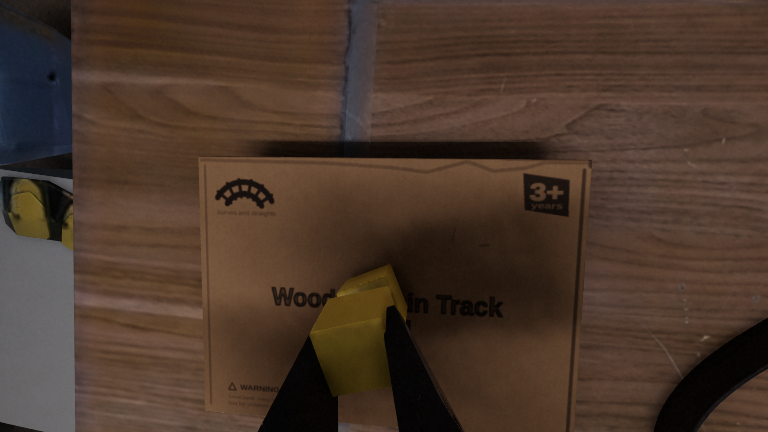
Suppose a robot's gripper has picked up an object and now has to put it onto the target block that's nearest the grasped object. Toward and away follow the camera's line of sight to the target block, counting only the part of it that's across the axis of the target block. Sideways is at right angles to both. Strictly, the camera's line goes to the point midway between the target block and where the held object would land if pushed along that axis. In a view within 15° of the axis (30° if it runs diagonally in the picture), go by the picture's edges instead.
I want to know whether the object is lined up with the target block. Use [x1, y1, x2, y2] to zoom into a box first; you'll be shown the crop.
[300, 230, 460, 390]
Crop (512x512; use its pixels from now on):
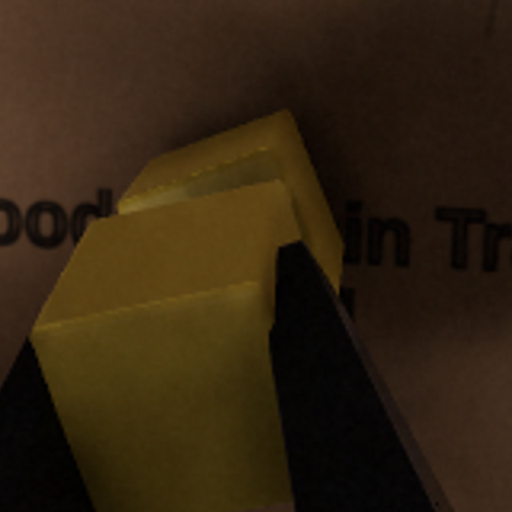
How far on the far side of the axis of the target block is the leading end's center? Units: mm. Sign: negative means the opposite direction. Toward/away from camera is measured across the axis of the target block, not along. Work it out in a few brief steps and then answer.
Leading end at (214, 288), target block at (225, 255)
Gap along the axis ≈ 22.7 mm
Pushed straight on, it lands at (237, 230)
Its miss has a component of 28.3 px to the near side
Scale that way ≈ 6.68 px/mm
Offset = 28.3 / 6.68 = 4.2 mm
Answer: -4.2
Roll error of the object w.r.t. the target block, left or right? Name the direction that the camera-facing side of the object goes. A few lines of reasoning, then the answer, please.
Across its leading end, its midline runs from (118, 308) to (312, 268)
Matched to the target block, that would run from (122, 318) to (308, 258)
So it's rolled about 7° right
Answer: Right
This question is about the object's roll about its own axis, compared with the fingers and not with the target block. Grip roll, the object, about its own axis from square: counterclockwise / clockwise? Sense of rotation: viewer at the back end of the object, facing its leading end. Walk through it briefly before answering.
Across its leading end, its midline runs from (118, 308) to (312, 268)
Square in the fingers, that would run from (122, 317) to (308, 259)
So it's rolled about 6° clockwise
Answer: Clockwise
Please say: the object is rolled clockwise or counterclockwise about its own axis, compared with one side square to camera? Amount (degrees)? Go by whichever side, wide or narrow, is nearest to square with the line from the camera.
31° counterclockwise
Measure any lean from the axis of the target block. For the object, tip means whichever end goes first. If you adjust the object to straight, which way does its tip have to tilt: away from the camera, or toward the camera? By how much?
Away from the camera, 9 degrees
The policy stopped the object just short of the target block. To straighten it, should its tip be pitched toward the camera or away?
Its tip should be pitched away from the camera.
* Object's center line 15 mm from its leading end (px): (193, 358)
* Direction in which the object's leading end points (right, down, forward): [0.11, -0.24, 0.96]
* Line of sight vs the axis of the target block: 21°
